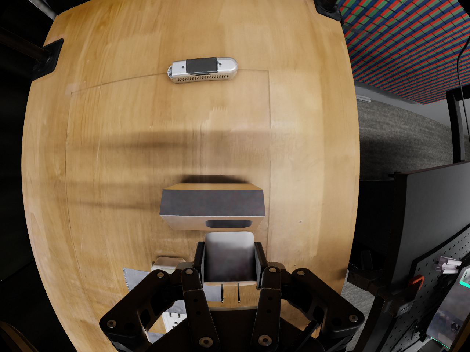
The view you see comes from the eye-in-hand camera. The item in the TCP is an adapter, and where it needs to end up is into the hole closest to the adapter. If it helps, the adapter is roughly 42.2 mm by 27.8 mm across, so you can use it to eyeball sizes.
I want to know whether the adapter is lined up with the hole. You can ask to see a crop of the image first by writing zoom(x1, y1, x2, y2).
zoom(160, 190, 300, 330)
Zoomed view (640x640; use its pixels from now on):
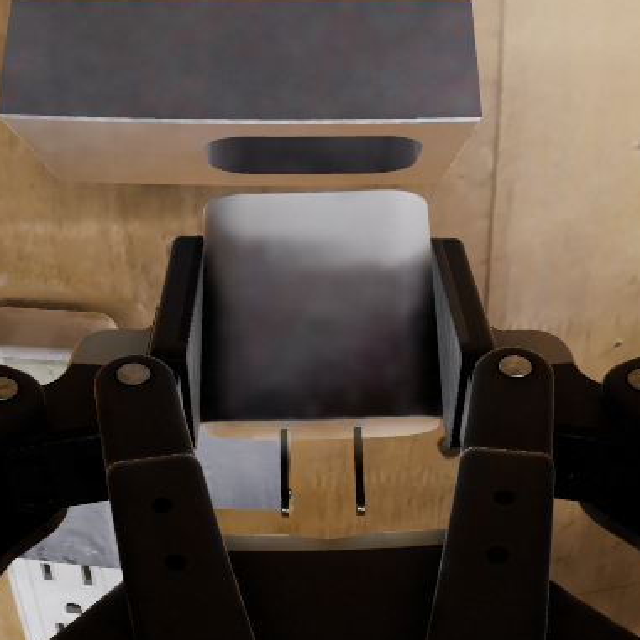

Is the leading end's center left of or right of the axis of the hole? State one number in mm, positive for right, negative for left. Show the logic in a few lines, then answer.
Leading end at (316, 217), hole at (313, 156)
Gap along the axis ≈ 14.2 mm
Pushed straight in, it lands at (314, 148)
Its miss has a component of 2.0 px right
Scale that way ≈ 4.96 px/mm
Offset = 2.0 / 4.96 = 0.4 mm
=> 0.4

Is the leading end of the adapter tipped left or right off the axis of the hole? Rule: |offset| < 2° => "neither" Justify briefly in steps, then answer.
Leading end at (316, 217)
50 mm back along its center line: (322, 474)
If it were straight, that would be at (321, 474)
The difference has a component of 1.0 px right
At about 5.65 px/mm, that's 1.0 / 5.65 = 0.2 mm
Its tail end leans asin(0.2 / 50) = 0° that way
=> neither

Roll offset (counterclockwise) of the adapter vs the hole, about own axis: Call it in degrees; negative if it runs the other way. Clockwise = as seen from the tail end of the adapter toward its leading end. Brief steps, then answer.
Across its leading end, its midline runs from (207, 219) to (425, 213)
Matched to the hole, that would run from (206, 217) to (424, 215)
So it's rolled about 3° counterclockwise
=> 3

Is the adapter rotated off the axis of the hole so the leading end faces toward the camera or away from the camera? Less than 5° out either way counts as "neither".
Away

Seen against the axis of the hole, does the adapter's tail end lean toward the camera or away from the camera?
Toward

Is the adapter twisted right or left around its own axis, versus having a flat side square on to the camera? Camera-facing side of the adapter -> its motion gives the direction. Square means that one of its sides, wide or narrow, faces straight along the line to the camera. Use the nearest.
Left

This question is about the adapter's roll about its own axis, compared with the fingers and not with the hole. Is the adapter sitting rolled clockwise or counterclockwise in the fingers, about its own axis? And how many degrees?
Counterclockwise, 4°

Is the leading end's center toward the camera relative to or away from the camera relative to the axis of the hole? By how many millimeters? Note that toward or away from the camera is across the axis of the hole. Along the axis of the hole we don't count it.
Toward, 6.5 mm

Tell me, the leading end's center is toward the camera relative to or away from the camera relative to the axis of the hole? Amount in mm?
Toward, 6.5 mm
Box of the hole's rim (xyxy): [205, 136, 422, 174]
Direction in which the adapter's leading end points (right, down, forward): [-0.03, -0.77, 0.63]
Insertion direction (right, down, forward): [-0.03, -0.87, 0.49]
